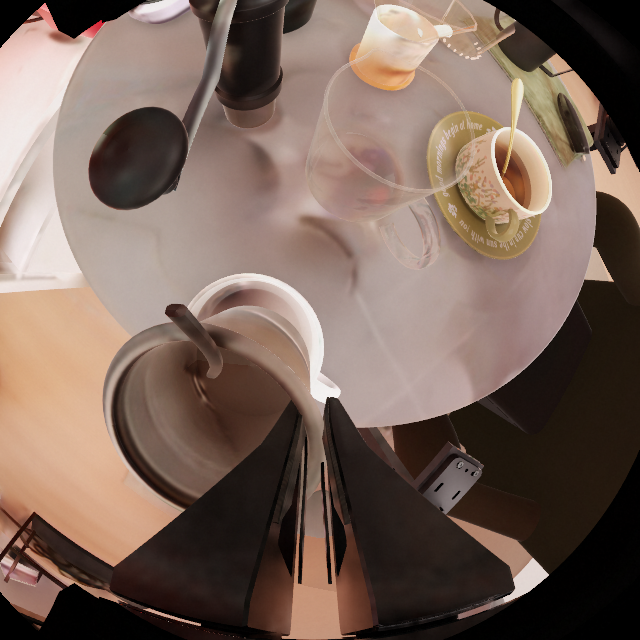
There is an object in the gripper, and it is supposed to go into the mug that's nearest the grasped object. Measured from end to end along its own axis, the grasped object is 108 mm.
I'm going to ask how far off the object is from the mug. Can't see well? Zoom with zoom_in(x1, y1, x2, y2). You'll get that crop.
zoom_in(50, 190, 420, 560)
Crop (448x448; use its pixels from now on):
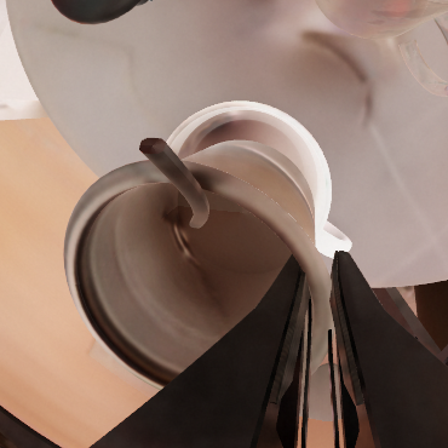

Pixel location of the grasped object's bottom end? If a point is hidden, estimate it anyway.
(243, 211)

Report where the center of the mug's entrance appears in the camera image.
(240, 194)

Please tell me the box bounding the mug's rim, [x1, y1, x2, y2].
[157, 106, 326, 272]

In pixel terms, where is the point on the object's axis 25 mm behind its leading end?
(231, 230)

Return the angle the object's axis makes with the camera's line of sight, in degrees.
23

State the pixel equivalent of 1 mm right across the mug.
1.8

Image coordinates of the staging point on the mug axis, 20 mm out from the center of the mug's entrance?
(237, 204)

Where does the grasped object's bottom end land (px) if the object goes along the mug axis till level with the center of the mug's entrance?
(246, 199)

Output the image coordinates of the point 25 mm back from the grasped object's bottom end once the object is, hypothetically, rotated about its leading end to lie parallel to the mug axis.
(238, 228)

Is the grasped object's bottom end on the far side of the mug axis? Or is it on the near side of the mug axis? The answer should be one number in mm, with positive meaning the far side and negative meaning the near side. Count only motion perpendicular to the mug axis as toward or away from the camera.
2

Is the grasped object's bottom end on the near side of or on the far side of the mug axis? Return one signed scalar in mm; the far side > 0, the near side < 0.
2

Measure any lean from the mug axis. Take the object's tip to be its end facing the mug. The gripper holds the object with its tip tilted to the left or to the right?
The tip is tilted to the right.

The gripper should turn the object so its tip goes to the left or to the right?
So the tip goes to the left.

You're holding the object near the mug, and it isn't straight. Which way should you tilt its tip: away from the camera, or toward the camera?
away

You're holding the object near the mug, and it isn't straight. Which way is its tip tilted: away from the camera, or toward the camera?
toward
